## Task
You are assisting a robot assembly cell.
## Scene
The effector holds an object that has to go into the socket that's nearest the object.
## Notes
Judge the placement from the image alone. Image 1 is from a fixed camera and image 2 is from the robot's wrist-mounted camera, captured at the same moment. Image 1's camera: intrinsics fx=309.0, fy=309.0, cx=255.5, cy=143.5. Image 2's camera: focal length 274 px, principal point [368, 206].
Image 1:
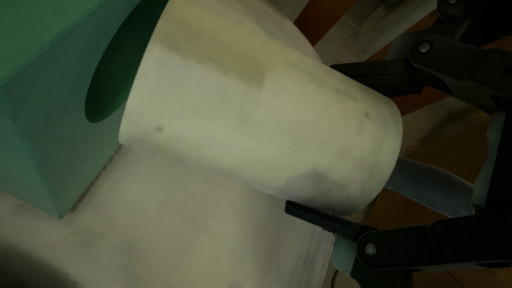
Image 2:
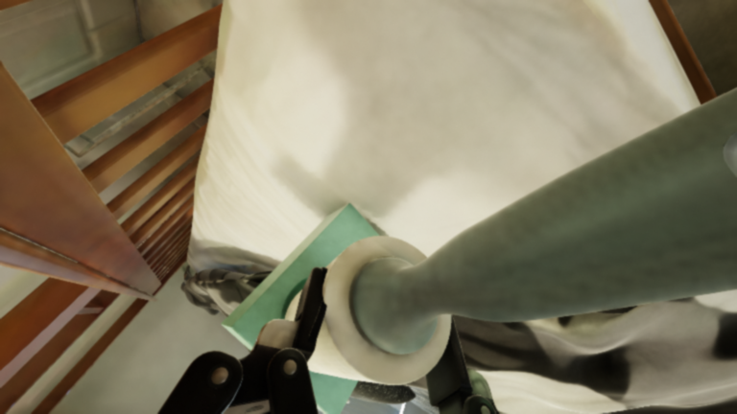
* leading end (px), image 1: [148, 68]
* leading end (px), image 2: [327, 323]
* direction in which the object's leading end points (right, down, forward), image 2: [-0.41, 0.44, 0.80]
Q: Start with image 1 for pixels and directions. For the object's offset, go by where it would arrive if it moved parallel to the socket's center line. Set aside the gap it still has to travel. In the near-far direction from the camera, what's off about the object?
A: It's too near the camera.
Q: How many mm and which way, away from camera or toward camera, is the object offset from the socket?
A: 5.0 mm toward the camera.
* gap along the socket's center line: 7.9 mm
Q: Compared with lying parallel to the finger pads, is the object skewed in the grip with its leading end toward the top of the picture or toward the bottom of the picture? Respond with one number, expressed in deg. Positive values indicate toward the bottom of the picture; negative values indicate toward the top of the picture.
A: -1
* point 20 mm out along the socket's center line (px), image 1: [178, 84]
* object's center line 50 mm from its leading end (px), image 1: [261, 116]
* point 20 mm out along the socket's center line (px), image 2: [334, 316]
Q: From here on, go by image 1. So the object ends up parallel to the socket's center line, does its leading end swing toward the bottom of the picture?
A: no
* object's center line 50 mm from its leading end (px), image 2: [352, 315]
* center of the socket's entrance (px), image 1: [135, 57]
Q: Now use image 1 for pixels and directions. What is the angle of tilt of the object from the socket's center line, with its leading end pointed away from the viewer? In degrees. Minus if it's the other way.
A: -7
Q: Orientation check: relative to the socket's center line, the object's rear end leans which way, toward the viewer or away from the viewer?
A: away
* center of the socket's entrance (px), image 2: [322, 316]
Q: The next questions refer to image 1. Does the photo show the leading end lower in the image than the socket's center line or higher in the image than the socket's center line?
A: lower
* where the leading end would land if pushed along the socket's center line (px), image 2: [323, 323]
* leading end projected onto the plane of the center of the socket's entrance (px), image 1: [130, 57]
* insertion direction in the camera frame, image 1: [-0.84, -0.52, -0.18]
